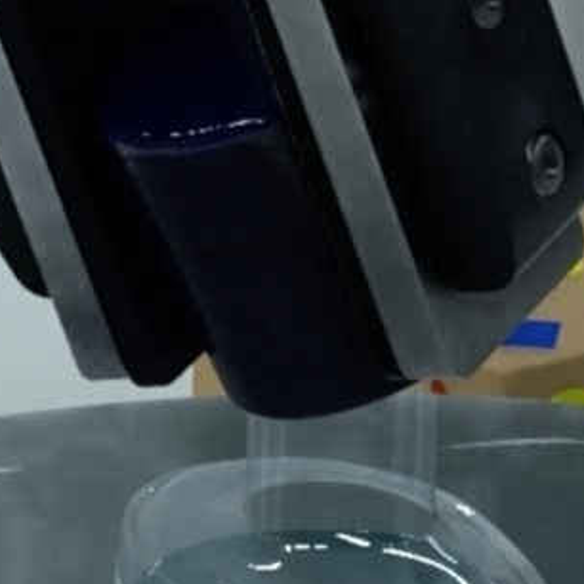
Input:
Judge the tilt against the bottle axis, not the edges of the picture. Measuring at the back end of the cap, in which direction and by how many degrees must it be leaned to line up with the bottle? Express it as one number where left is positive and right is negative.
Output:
-23°
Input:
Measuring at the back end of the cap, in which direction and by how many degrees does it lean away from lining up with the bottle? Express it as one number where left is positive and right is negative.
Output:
+23°
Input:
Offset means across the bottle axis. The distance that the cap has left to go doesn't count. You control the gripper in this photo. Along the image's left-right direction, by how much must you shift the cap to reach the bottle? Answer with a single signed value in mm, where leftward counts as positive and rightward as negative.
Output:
+1.7 mm
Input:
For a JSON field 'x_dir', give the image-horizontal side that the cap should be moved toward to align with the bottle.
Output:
left
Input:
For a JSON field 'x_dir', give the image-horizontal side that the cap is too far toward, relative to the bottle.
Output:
right
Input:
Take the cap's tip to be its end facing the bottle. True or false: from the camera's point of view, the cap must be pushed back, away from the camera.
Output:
False
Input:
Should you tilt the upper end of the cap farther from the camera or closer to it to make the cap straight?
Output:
farther
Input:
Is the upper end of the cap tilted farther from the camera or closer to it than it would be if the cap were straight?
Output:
closer
